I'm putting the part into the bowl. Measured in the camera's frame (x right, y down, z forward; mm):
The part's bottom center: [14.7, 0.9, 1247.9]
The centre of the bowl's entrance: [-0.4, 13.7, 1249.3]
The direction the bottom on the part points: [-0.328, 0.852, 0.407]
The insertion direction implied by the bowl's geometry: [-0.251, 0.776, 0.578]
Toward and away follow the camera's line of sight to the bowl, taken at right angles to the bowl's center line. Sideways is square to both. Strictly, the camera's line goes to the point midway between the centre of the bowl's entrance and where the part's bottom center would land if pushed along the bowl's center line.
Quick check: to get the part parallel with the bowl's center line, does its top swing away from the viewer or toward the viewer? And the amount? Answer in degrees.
Toward, 11 degrees
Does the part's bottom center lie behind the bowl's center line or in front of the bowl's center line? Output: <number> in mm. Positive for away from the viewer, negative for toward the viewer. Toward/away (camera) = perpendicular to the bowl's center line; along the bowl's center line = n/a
8.7
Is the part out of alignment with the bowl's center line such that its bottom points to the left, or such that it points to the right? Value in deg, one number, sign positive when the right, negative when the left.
-3
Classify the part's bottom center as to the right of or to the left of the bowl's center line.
Right
